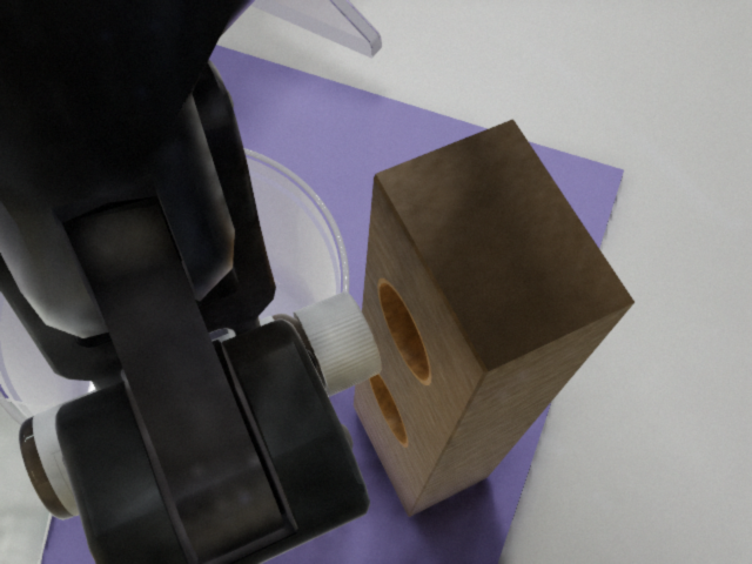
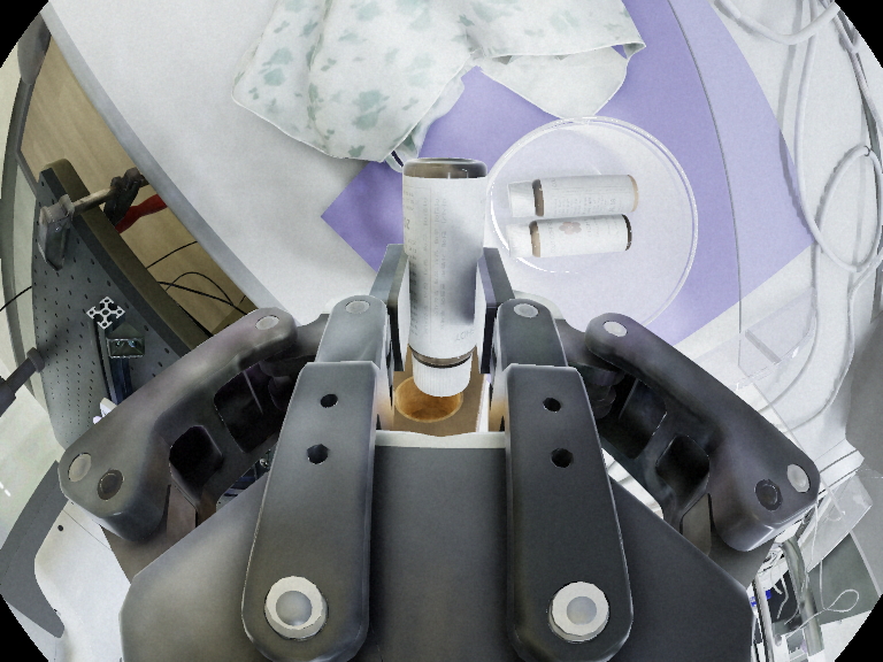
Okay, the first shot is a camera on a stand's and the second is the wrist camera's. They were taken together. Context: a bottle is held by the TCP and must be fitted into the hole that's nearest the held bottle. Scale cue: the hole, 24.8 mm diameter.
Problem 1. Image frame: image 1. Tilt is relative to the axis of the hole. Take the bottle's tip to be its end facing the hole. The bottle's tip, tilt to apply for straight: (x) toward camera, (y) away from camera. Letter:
y

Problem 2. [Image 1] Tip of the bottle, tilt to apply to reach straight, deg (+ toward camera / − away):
-2°

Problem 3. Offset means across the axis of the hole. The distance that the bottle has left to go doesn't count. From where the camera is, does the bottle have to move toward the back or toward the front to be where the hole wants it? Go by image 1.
front

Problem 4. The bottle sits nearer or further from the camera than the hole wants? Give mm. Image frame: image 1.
Further, 4 mm.

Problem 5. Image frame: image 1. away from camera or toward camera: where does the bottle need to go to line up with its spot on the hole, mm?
toward camera, 4 mm

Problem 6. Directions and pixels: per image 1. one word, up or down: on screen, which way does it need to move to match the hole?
down
